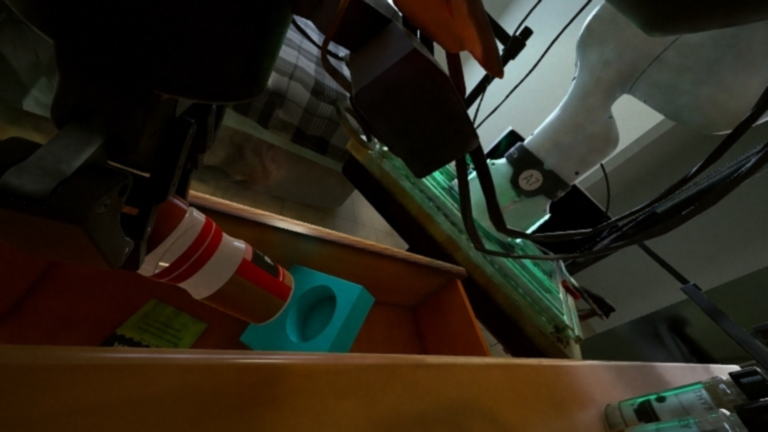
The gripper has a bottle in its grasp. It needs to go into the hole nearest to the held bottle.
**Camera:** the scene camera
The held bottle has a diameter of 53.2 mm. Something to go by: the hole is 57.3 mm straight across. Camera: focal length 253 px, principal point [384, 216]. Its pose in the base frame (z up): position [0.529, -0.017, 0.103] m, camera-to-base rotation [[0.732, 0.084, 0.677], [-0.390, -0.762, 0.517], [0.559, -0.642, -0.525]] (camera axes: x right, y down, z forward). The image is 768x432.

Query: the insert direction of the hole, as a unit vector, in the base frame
[0.78, -0.33, -0.53]
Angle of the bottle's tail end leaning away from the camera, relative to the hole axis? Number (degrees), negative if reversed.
-1
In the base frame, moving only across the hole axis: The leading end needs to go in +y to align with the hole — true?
No
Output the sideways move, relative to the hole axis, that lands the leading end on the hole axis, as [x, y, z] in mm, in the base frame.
[8.9, -14.5, 22.4]
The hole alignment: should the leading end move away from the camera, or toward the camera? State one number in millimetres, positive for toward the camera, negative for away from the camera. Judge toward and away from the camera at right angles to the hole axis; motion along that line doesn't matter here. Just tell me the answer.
26.8
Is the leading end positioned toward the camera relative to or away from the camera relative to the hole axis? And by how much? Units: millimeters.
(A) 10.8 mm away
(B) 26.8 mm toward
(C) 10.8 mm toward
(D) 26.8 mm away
D
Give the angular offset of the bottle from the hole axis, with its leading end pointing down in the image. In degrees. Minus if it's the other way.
-3
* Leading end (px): [273, 297]
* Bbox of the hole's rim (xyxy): [286, 284, 336, 342]
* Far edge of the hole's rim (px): [295, 301]
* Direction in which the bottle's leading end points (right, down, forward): [0.42, 0.61, 0.67]
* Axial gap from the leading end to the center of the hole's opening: 26.9 mm
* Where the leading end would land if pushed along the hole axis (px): [290, 309]
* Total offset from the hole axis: 28.1 mm
